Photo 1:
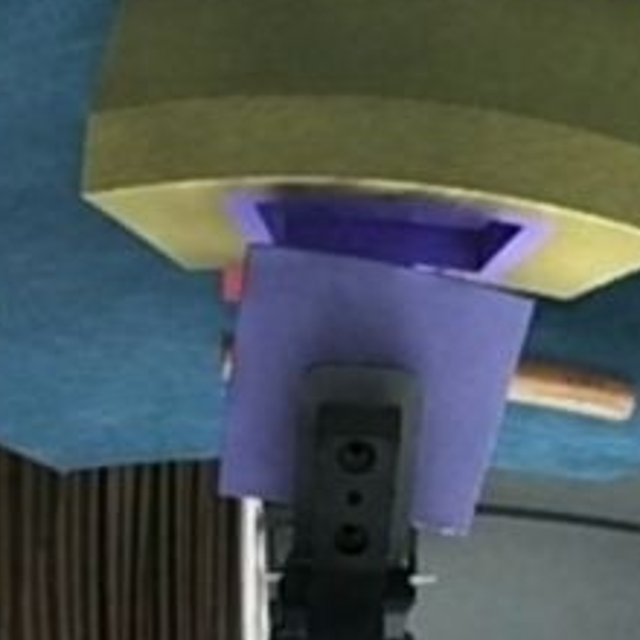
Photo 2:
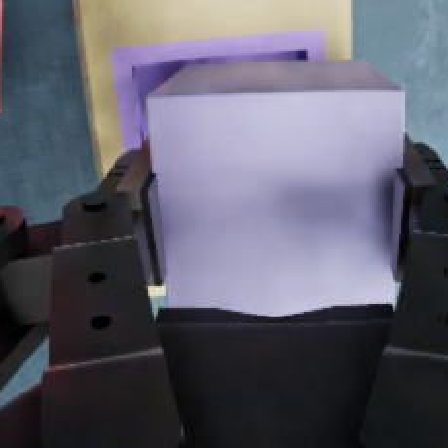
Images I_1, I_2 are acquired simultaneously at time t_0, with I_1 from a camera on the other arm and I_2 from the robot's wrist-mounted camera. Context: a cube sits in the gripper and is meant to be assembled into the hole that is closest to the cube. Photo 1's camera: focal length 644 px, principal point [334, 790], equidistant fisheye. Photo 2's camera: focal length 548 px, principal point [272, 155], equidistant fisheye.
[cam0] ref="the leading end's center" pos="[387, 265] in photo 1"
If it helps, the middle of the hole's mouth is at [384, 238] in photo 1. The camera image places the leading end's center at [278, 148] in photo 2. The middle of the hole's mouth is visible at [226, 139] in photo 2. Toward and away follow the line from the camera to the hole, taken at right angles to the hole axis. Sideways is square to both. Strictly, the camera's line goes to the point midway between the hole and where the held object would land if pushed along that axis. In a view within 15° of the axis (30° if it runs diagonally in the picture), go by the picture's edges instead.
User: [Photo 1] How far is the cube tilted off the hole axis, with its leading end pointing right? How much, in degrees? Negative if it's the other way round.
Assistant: 7
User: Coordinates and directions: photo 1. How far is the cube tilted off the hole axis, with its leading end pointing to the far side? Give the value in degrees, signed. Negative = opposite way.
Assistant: -12
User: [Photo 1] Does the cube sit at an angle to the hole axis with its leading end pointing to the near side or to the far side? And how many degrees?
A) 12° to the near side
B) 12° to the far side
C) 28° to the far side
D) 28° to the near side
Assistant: A
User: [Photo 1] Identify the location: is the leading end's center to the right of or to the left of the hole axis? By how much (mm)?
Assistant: Right, 1.0 mm
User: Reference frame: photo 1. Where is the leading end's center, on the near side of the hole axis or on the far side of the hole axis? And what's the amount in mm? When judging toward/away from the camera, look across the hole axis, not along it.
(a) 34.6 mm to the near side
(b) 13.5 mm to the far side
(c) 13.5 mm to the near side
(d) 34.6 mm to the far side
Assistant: c
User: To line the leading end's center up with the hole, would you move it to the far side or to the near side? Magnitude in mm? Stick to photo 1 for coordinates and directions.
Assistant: Far side, 13.5 mm
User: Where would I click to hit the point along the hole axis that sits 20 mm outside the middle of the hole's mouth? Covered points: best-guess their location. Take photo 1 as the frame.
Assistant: [379, 317]
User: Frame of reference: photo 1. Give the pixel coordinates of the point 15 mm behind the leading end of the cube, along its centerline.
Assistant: [374, 330]
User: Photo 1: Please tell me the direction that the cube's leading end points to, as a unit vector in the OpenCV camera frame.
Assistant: [0.17, -0.68, -0.71]
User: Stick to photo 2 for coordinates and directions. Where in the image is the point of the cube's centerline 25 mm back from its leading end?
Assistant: [278, 175]
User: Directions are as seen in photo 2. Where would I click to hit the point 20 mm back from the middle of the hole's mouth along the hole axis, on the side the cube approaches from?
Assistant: [236, 165]
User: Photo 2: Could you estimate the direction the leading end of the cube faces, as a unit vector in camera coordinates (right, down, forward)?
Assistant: [0.01, -0.28, 0.96]
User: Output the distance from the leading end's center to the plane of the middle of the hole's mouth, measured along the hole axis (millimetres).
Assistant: 10.0 mm
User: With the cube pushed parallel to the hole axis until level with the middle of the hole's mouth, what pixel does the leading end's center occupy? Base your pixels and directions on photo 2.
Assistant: [271, 136]
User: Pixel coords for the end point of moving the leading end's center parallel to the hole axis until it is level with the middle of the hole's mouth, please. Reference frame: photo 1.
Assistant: [390, 223]
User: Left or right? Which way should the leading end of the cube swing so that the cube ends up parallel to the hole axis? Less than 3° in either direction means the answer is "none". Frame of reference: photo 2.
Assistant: Left
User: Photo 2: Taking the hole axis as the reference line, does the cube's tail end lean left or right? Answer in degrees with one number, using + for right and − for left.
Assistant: -9
